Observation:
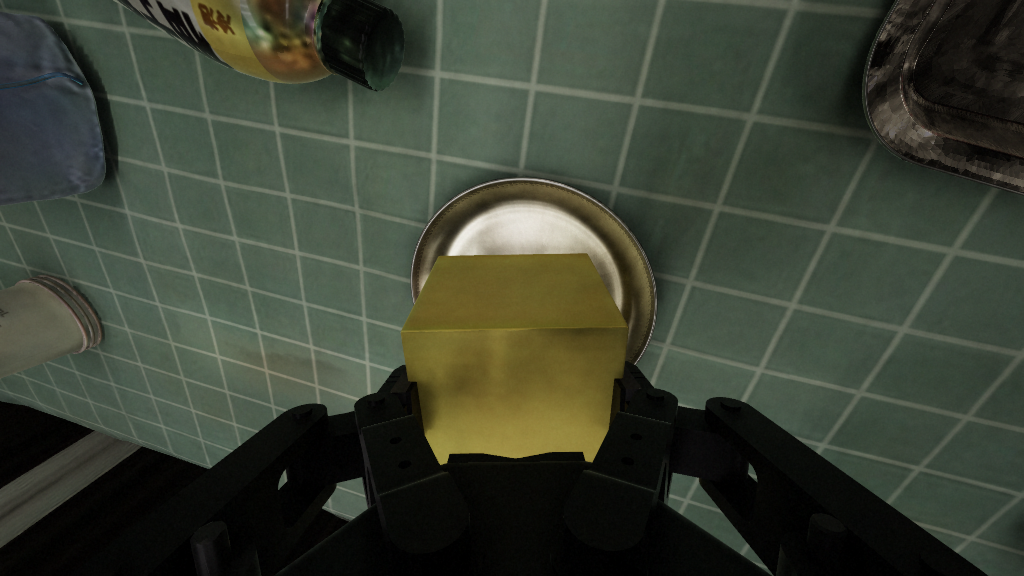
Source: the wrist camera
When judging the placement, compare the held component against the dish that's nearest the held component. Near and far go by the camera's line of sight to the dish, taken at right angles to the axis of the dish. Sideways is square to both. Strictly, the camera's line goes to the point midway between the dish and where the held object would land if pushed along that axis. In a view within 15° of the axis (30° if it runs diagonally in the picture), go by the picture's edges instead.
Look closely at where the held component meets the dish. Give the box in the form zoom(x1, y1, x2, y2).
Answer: zoom(360, 0, 800, 440)
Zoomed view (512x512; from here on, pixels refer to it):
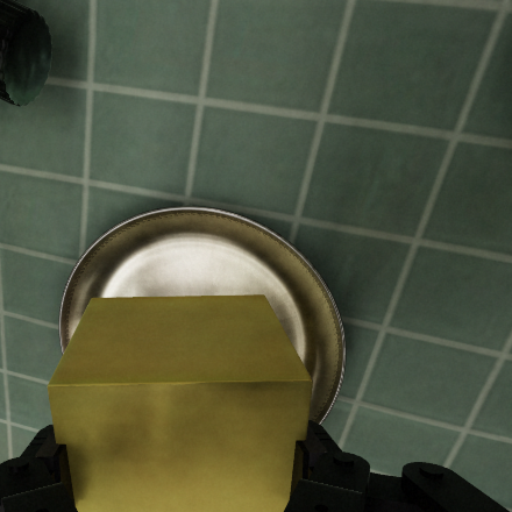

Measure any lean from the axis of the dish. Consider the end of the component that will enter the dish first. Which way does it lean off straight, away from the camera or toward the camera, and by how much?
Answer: Away from the camera, 6°

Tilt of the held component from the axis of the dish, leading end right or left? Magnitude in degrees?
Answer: 13 deg left

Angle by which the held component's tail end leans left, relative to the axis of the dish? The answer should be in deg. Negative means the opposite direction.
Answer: -13
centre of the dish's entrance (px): [190, 355]
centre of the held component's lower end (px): [178, 371]
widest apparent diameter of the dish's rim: 282 px
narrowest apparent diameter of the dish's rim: 247 px
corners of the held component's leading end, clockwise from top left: [90, 296], [265, 293], [254, 436], [104, 438]
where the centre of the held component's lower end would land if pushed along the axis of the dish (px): [187, 353]
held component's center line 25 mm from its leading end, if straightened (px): [162, 402]
